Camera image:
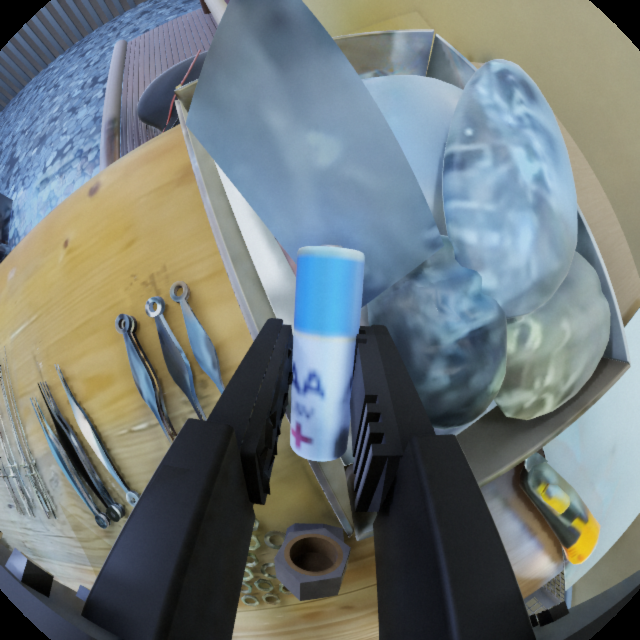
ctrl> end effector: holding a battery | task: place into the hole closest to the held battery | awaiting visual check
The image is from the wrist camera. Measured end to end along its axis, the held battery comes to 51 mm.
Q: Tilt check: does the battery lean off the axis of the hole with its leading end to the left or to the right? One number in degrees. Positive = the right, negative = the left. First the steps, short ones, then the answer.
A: Leading end at [318, 448]
50 mm back along its center line: [332, 250]
If it were straight, that would be at [328, 249]
The difference has a component of 3.7 px to the right
At about 4.53 px/mm, that's 3.7 / 4.53 = 0.8 mm
Its back end leans asin(0.8 / 50) = 1° that way, so its leading end points to the left
Final answer: -1
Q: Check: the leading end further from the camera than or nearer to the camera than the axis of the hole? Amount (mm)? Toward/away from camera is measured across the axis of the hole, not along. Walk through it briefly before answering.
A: Leading end at [318, 448], hole at [313, 553]
Gap along the axis ≈ 54.4 mm
Pushed straight in, it lands at [312, 557]
Its miss has a component of 3.6 px nearer to the camera
Scale that way ≈ 2.03 px/mm
Offset = 3.6 / 2.03 = 1.8 mm
Final answer: Nearer, 1.8 mm
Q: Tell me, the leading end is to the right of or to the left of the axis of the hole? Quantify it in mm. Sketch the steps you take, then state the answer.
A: Leading end at [318, 448], hole at [313, 553]
Gap along the axis ≈ 54.4 mm
Pushed straight in, it lands at [312, 557]
Its miss has a component of 1.2 px to the left
Scale that way ≈ 2.7 px/mm
Offset = 1.2 / 2.7 = 0.4 mm
Final answer: Left, 0.4 mm
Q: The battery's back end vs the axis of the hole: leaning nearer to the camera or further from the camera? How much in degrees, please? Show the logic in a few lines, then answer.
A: If it were straight, the battery would be seen about 54° from end-on
It's seen about 55° from end-on
Its back end leans 55 - 54 = 1° further from the camera, so its leading end points nearer to the camera
Final answer: Further, 1 degree
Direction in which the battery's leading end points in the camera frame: [-0.06, 0.98, 0.16]
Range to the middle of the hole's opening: 12.0 cm
